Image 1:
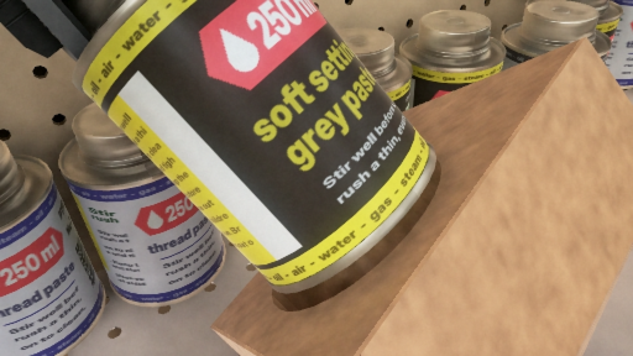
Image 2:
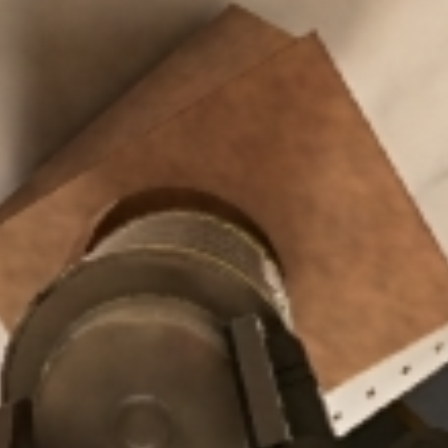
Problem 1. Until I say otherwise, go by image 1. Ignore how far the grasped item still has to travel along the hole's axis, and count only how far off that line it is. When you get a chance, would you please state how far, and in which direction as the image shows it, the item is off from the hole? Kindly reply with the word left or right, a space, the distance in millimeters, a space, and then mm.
right 2 mm
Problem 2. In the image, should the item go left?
Yes
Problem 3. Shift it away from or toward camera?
Away
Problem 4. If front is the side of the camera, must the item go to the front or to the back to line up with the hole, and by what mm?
To the back, 5 mm.
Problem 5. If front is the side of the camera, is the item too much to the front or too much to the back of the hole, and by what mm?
Too much to the front, 5 mm.
